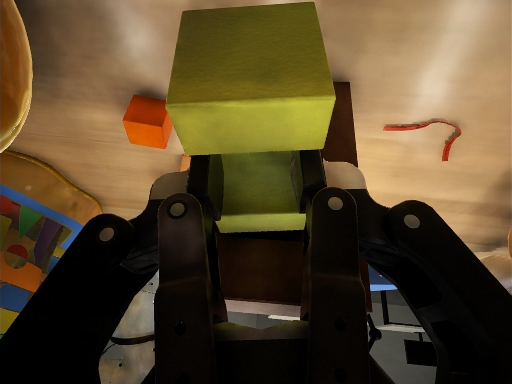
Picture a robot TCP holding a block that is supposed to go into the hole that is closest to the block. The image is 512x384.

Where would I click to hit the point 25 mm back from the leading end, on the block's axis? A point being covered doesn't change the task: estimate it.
x=257, y=164
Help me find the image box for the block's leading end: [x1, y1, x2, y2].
[220, 160, 304, 233]
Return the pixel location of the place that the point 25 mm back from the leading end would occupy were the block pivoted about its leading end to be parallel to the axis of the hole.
x=258, y=164
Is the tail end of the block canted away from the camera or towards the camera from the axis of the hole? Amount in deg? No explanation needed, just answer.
0°
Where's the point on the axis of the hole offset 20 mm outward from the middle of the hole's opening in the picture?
x=259, y=178
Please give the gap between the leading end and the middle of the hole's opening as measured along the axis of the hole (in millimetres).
2 mm
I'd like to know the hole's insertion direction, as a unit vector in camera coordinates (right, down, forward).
[0.05, 0.48, 0.87]
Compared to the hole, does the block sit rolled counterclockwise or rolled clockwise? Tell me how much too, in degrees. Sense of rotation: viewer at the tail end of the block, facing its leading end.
counterclockwise, 6°
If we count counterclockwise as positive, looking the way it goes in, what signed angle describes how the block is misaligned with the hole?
6°
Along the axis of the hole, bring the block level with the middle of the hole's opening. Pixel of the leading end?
x=260, y=196
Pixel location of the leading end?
x=260, y=194
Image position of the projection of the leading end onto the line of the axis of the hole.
x=261, y=198
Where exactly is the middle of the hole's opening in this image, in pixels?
x=261, y=200
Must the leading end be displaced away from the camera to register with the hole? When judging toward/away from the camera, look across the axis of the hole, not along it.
no
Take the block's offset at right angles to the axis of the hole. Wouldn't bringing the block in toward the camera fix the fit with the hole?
Yes
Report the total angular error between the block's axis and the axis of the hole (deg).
1°
